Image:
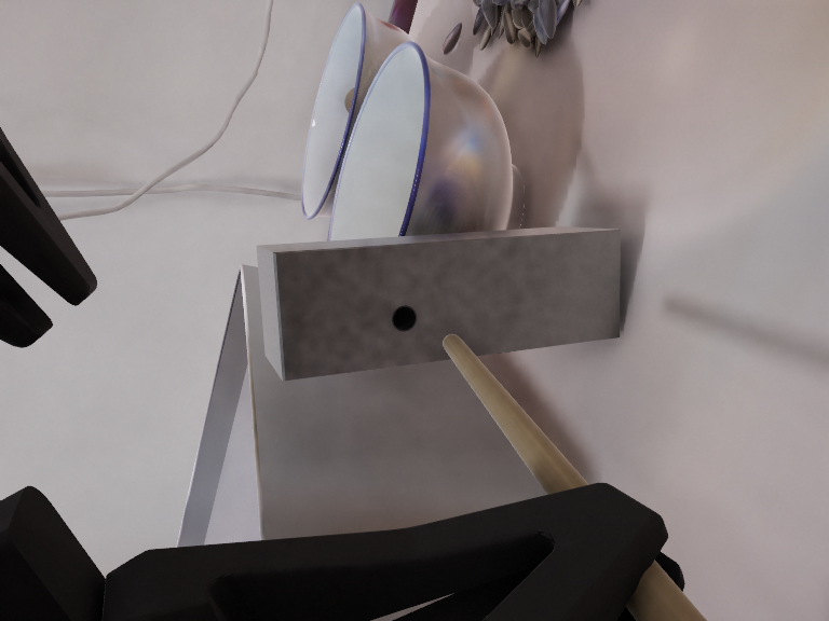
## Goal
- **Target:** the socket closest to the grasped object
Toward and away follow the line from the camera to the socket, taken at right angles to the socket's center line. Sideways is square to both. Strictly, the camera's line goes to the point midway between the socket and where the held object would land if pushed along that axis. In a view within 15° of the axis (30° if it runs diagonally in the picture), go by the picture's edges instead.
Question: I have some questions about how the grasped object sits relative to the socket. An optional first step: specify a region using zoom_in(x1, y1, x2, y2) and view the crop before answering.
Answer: zoom_in(350, 220, 510, 380)
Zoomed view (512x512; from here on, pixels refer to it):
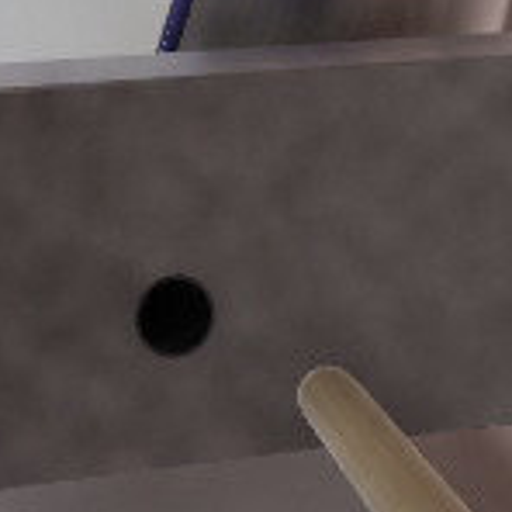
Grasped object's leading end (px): (324, 390)
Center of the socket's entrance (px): (175, 316)
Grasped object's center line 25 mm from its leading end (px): (396, 482)
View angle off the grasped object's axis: 22.4 degrees
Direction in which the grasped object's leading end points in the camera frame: [-0.19, -0.26, 0.95]
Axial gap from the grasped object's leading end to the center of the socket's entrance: 17 mm
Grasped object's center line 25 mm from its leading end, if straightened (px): (444, 447)
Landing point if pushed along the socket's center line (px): (258, 359)
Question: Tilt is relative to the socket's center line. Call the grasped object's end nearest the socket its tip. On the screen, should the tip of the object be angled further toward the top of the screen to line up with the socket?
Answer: No
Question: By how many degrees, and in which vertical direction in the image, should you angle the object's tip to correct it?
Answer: 9.8° down
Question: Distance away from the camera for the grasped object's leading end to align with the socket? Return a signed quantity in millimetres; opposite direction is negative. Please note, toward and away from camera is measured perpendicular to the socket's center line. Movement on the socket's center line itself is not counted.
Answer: -10
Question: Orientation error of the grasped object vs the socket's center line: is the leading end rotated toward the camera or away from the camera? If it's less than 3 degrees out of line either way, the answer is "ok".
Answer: Away
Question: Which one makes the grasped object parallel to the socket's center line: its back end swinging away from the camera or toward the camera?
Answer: Away
